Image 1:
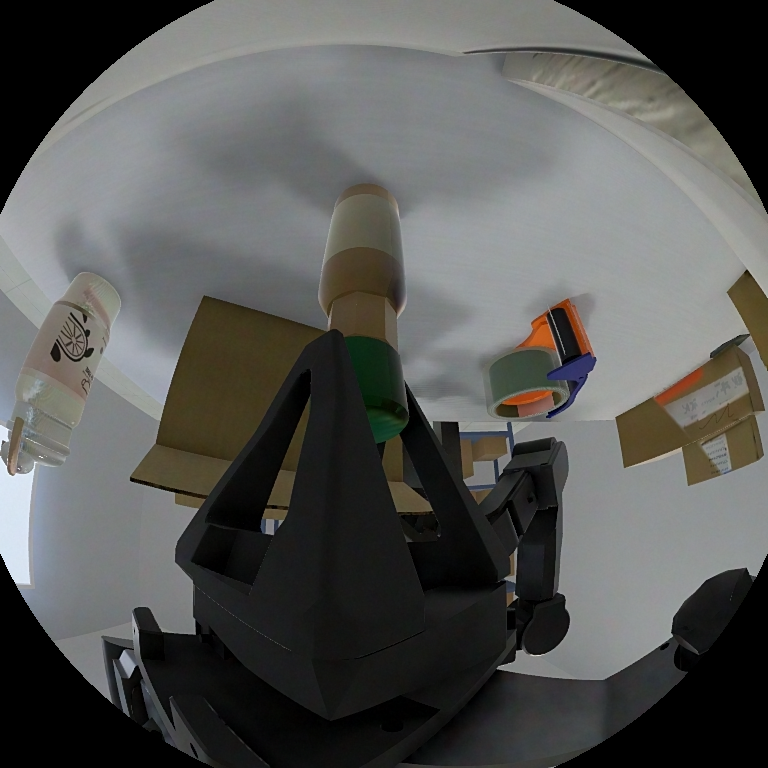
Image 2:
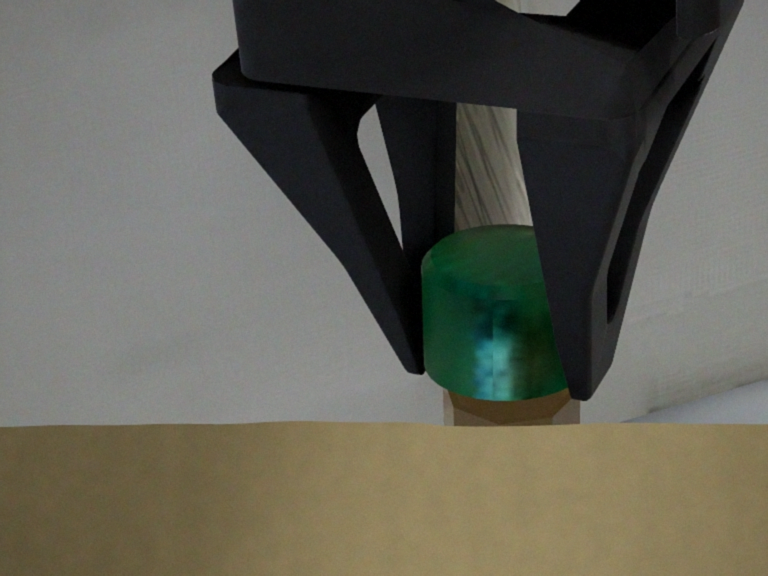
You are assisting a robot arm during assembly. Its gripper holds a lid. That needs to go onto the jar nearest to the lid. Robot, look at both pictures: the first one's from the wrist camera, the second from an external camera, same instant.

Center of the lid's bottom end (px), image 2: (506, 361)
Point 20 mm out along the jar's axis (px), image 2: (510, 297)
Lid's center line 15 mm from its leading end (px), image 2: (504, 291)
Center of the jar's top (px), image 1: (360, 355)
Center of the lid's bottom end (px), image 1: (357, 367)
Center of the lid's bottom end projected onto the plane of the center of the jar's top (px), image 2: (506, 382)
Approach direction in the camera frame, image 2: [0.04, 0.82, 0.57]
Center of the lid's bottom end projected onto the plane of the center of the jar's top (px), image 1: (357, 355)
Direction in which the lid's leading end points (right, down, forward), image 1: [-0.07, -0.82, 0.56]
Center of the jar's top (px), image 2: (511, 382)
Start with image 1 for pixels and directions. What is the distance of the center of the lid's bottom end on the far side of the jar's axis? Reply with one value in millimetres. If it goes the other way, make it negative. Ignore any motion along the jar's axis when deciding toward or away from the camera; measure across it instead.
-0.3
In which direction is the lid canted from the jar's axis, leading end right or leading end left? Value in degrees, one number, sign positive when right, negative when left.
-3.1
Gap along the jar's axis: 5.1 mm
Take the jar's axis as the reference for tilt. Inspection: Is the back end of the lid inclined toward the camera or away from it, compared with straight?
The back end is inclined 8.5° toward the camera.
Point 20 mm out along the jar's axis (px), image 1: (358, 408)
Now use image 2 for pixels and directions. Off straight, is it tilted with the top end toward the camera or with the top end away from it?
Top away
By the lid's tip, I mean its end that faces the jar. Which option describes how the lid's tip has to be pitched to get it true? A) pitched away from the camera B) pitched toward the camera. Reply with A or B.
A
